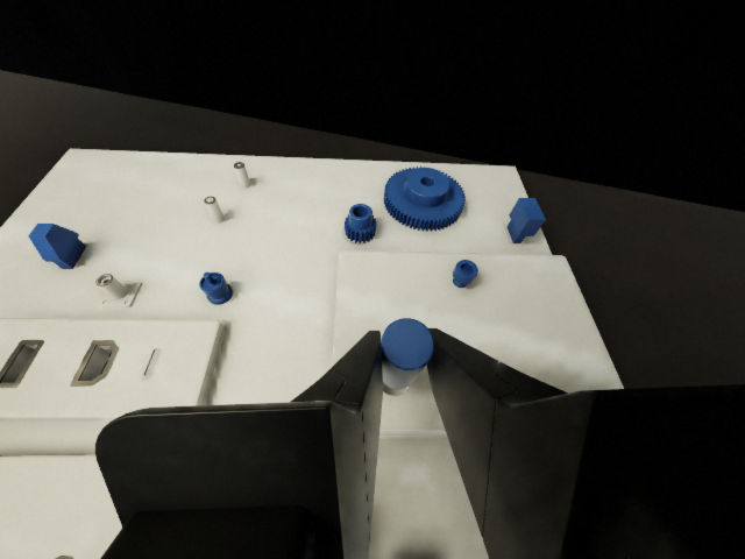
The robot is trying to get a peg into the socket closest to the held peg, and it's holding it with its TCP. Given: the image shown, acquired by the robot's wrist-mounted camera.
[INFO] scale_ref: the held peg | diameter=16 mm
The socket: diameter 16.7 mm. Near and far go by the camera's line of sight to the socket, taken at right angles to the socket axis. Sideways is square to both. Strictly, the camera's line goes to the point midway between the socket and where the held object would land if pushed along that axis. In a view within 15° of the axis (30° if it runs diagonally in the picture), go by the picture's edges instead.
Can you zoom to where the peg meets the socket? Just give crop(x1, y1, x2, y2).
crop(340, 280, 480, 420)
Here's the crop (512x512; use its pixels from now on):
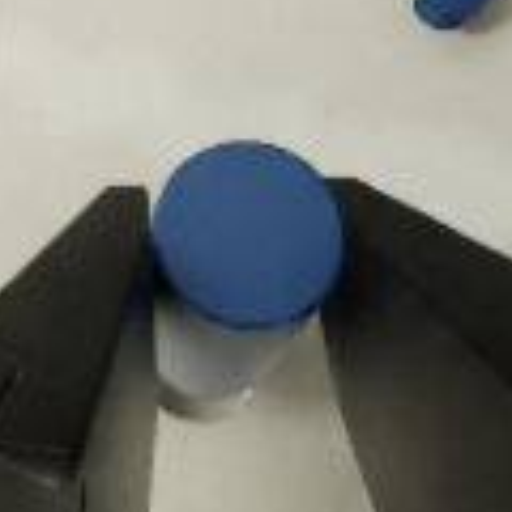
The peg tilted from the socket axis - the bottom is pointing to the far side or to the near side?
Far side
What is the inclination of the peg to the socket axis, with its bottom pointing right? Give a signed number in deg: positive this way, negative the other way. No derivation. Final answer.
0
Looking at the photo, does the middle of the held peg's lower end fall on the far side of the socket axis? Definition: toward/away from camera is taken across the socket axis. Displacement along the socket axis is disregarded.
No
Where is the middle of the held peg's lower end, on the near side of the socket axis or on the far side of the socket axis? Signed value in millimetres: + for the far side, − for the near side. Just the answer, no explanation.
-2.4
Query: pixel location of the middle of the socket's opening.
(197, 357)
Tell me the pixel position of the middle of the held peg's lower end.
(211, 331)
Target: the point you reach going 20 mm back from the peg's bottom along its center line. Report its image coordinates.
(223, 299)
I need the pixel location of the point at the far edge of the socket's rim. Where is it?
(218, 302)
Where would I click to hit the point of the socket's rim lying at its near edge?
(173, 415)
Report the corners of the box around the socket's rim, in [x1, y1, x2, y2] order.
[135, 297, 257, 420]
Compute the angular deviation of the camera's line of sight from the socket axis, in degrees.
17
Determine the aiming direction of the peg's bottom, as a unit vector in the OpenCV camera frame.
[0.01, 0.44, 0.90]
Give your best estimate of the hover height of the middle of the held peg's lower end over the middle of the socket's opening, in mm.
19.5
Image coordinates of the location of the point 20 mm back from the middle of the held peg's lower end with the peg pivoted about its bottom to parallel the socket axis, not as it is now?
(234, 275)
